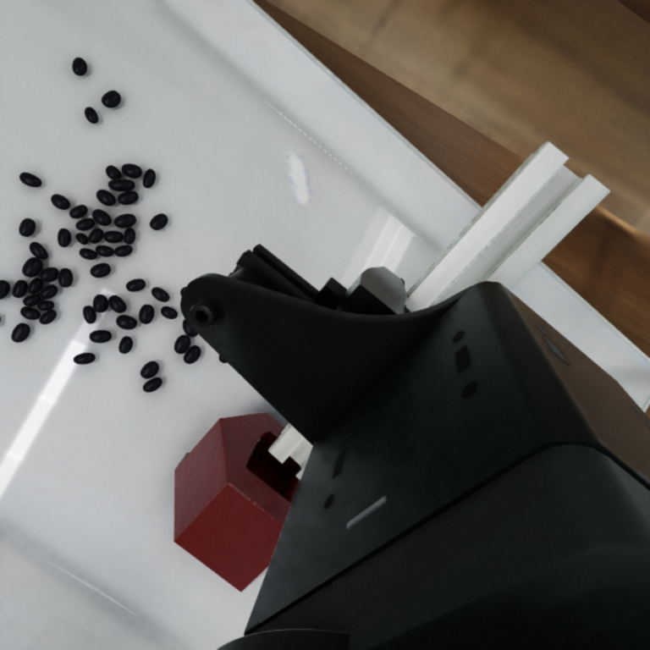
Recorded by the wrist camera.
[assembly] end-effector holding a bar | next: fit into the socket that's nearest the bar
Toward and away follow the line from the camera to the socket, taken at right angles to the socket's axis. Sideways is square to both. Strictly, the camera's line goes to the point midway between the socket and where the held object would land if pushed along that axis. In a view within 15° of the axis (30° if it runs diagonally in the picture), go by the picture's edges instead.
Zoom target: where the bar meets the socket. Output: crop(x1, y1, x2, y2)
crop(190, 410, 350, 570)
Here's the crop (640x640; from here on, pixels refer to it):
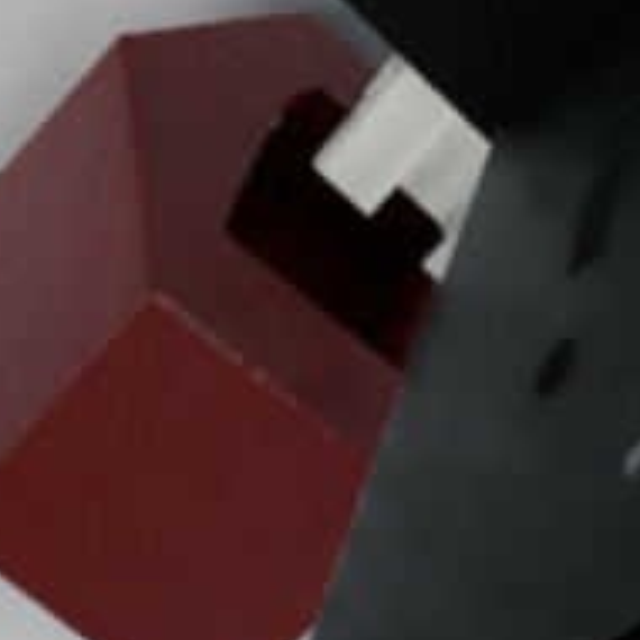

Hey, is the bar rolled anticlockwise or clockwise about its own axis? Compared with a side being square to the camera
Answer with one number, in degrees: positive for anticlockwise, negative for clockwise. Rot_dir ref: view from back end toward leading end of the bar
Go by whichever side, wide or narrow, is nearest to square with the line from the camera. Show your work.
Across its leading end, its midline runs from (356, 101) to (521, 251)
Square to the camera, that would run from (362, 95) to (516, 258)
So it's rolled about 7° anticlockwise
Final answer: 7

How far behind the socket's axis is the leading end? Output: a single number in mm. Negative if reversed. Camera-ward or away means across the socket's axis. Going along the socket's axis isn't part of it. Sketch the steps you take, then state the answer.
Leading end at (438, 176), socket at (359, 219)
Gap along the axis ≈ 10.7 mm
Pushed straight in, it lands at (368, 248)
Its miss has a component of 13.1 px toward the viewer
Scale that way ≈ 5.88 px/mm
Offset = 13.1 / 5.88 = 2.2 mm
Final answer: -2.2

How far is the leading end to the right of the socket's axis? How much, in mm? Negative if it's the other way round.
2.5

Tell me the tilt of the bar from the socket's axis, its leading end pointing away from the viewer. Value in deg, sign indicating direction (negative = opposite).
5

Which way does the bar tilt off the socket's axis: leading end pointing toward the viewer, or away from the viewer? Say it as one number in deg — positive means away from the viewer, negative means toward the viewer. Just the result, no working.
5

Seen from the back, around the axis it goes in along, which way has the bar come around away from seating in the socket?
Clockwise

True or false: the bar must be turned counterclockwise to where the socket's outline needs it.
True

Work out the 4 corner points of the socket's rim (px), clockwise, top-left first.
(298, 70), (471, 211), (431, 396), (221, 229)

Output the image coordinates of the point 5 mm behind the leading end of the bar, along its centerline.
(470, 142)

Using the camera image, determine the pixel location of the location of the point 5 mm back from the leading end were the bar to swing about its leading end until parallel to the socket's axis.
(472, 141)

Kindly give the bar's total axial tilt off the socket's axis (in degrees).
5 degrees
